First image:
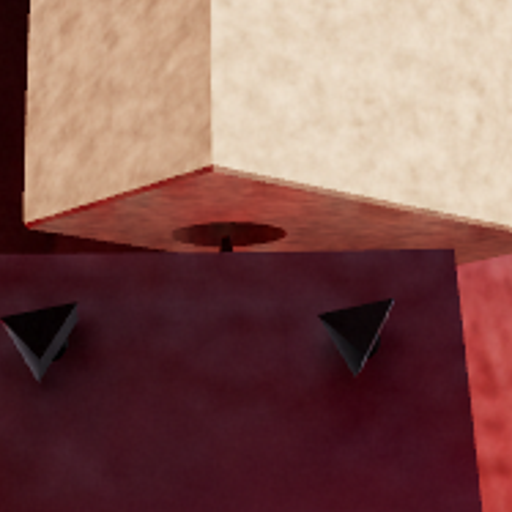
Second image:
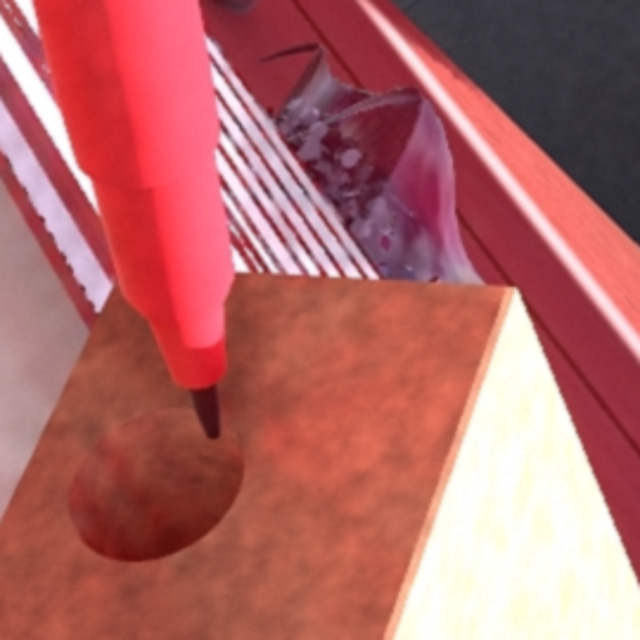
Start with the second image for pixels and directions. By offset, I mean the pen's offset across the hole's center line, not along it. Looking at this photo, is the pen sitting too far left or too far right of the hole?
It's sitting too far right.
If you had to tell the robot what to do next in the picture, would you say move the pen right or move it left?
I'd say move it left.
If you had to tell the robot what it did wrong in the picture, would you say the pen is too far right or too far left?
I'd say it's too far right.
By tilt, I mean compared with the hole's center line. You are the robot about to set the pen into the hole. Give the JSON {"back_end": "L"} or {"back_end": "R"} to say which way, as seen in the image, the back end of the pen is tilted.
{"back_end": "R"}
